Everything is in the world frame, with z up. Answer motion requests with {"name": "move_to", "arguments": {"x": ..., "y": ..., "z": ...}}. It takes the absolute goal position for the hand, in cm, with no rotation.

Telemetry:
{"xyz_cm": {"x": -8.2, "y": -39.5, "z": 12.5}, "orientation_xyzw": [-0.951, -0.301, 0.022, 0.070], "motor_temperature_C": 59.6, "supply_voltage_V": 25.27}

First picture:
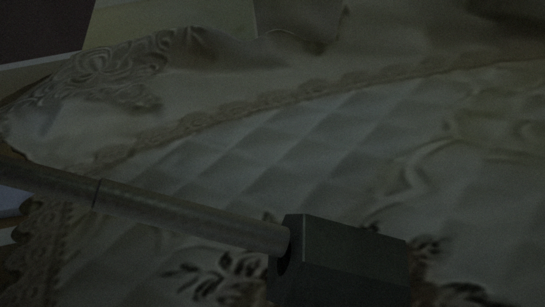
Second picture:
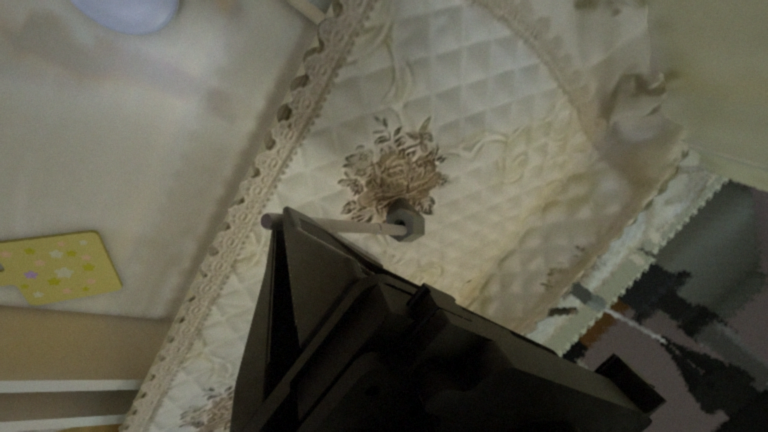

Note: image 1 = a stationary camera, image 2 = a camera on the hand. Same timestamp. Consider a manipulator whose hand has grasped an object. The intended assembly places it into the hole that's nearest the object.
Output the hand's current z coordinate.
12.5 cm
